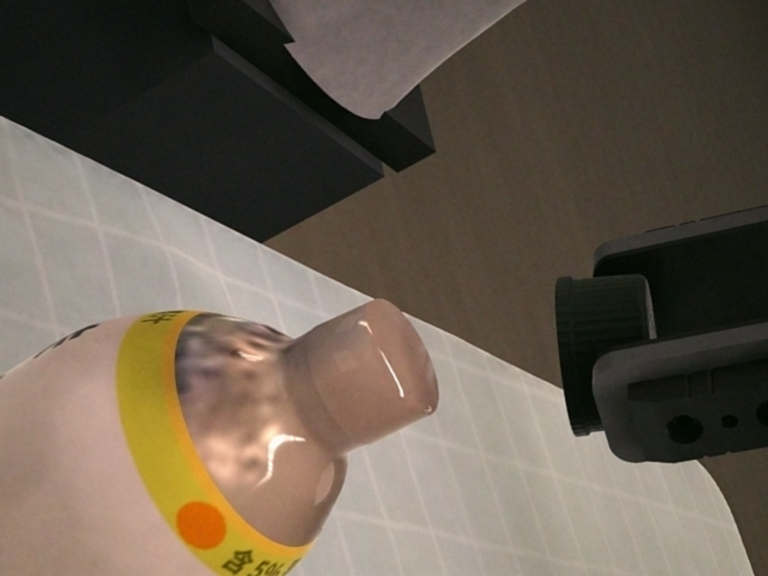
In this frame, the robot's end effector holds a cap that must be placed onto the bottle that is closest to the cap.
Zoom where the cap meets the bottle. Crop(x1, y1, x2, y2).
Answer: crop(310, 216, 670, 576)
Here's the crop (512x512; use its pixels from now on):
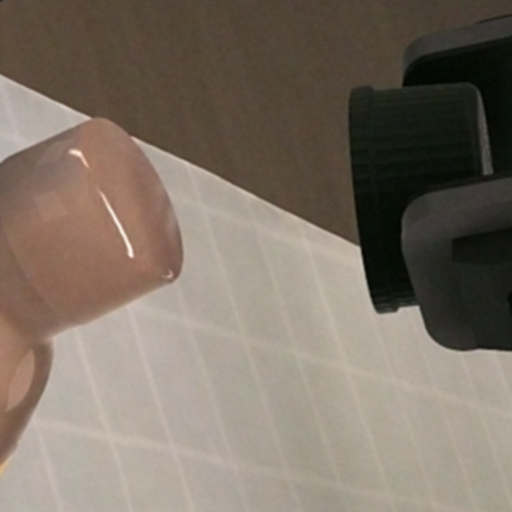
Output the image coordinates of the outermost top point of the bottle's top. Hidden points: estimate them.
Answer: (91, 116)
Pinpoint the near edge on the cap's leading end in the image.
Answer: (355, 216)
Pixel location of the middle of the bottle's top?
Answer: (132, 200)
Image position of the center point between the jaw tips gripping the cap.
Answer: (465, 184)
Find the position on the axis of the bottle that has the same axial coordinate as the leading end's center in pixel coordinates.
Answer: (305, 114)
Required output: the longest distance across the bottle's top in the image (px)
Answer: 182
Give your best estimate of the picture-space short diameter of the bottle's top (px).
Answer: 71
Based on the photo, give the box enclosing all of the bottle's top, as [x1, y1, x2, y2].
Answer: [79, 117, 183, 284]
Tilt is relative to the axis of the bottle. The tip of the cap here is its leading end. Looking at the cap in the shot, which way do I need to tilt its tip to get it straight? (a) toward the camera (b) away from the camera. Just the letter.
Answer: b
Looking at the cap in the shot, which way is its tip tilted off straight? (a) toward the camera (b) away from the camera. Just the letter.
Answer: a
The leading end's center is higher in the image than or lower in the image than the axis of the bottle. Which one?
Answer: lower
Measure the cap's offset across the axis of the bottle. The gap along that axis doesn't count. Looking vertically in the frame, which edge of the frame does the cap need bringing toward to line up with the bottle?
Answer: The top edge
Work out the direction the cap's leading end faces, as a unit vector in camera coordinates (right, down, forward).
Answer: [-0.98, 0.11, 0.18]
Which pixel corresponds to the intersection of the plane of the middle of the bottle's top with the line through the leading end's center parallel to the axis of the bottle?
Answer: (192, 283)
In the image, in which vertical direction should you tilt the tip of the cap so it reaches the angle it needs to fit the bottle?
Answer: Down
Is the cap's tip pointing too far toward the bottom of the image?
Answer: No
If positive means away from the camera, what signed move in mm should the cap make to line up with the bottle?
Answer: -6 mm
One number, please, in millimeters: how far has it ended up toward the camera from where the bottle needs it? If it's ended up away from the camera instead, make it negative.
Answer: -6 mm
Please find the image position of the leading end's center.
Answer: (364, 200)
